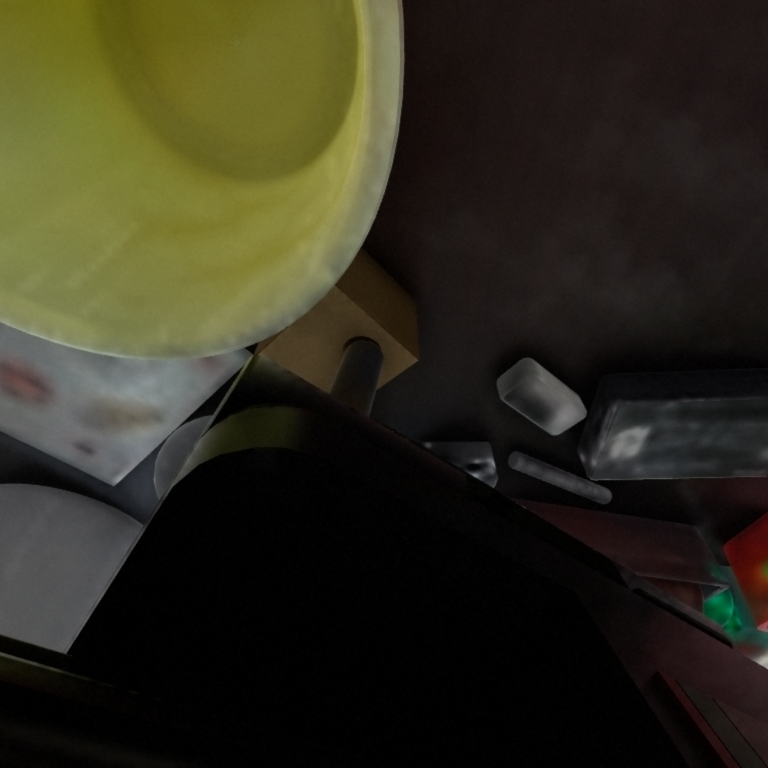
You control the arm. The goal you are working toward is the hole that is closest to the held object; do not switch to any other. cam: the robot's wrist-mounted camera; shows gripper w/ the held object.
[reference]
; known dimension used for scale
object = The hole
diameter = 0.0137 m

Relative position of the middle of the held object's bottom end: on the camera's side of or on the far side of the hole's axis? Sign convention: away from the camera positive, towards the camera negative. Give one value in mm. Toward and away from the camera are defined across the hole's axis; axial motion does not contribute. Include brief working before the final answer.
Leading end at [365, 356], hole at [361, 352]
Gap along the axis ≈ 7.6 mm
Pushed straight in, it lands at [366, 342]
Its miss has a component of 10.5 px towards the camera
Scale that way ≈ 2.38 px/mm
Offset = 10.5 / 2.38 = 4.4 mm
Answer: -4.4

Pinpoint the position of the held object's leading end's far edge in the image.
[363, 371]

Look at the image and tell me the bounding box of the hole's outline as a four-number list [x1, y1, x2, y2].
[342, 336, 381, 368]

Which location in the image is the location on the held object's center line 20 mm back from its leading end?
[351, 395]

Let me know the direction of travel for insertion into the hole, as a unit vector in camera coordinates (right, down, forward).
[0.02, -0.65, 0.76]

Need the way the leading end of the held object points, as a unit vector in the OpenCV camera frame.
[0.16, -0.61, 0.77]

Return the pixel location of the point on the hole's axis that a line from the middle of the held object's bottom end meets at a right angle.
[360, 366]
